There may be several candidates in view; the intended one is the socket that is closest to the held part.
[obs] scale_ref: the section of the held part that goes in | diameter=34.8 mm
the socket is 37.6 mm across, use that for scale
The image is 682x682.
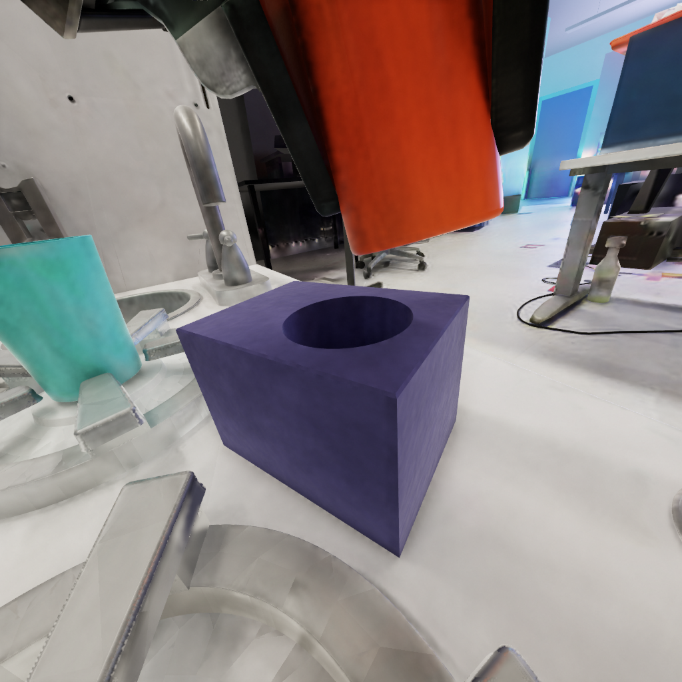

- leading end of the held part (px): (421, 237)
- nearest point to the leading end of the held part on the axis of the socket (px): (339, 244)
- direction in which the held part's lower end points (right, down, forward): [0.27, 0.91, 0.31]
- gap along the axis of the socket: 2.0 cm
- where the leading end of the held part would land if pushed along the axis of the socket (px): (419, 315)
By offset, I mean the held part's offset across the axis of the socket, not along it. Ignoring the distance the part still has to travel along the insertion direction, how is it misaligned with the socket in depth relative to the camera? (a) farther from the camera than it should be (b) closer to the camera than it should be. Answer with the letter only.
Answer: b
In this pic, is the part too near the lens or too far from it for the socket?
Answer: Too near
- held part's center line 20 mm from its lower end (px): (405, 143)
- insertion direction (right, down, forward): [0.11, 0.88, 0.45]
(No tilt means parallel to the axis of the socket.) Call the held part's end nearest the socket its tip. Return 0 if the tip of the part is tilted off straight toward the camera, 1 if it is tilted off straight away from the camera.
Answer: 0
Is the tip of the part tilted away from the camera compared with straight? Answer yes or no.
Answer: no
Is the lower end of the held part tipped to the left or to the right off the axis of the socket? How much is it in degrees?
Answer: 10 degrees right
